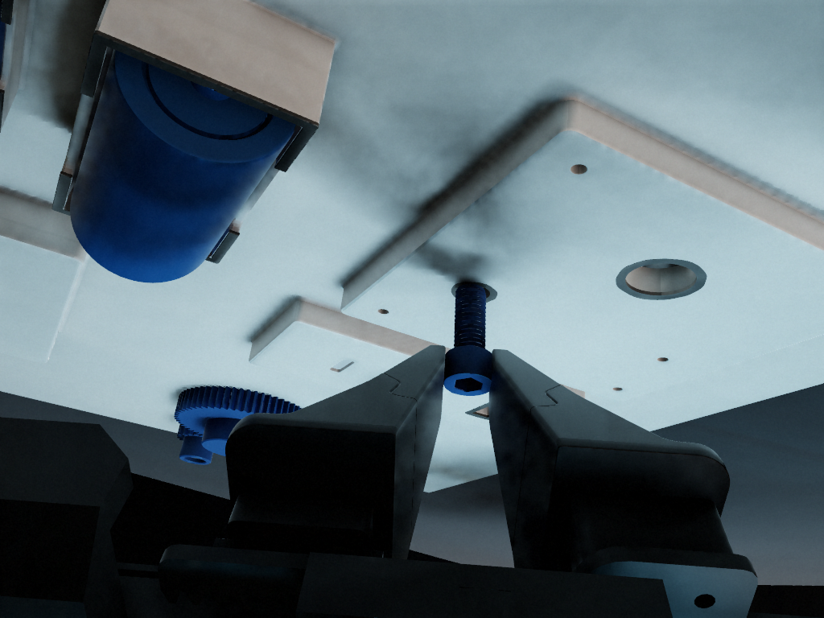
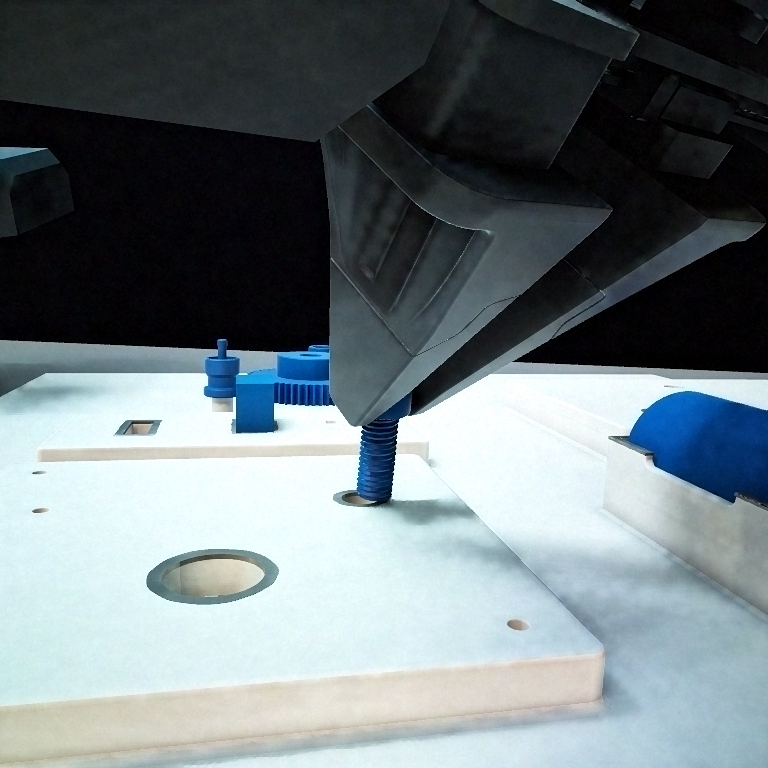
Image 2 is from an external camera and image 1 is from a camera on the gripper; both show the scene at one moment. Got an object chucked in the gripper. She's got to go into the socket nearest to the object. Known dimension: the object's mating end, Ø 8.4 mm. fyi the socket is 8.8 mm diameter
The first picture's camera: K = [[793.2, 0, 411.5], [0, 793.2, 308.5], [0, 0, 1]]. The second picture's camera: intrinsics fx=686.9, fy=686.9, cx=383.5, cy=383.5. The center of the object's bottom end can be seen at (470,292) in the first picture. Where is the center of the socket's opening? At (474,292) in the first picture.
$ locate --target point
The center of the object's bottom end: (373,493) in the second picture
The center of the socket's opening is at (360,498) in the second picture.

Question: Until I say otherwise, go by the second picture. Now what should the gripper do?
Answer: Tilt the object's tail end 2° to the left and 7° away from the viewer, pivoting on its leading end. Shift the object 3 mm to the left and 2 mm away from the viewer. Then slide it straight in.
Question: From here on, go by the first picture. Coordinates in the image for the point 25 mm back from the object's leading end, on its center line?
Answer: (468,374)
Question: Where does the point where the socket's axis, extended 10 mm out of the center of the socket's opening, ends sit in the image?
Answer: (471,325)
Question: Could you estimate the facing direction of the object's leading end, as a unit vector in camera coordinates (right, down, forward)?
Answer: [0.06, -0.84, 0.53]
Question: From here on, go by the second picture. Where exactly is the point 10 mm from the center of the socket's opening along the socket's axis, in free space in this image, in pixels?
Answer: (361,456)
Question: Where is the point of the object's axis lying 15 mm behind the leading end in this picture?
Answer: (378,432)
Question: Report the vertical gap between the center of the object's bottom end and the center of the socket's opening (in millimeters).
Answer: 2 mm
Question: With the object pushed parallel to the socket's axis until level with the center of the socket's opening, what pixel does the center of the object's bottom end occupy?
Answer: (373,501)
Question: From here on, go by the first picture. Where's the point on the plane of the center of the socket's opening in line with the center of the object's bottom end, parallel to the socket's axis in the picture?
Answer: (471,286)
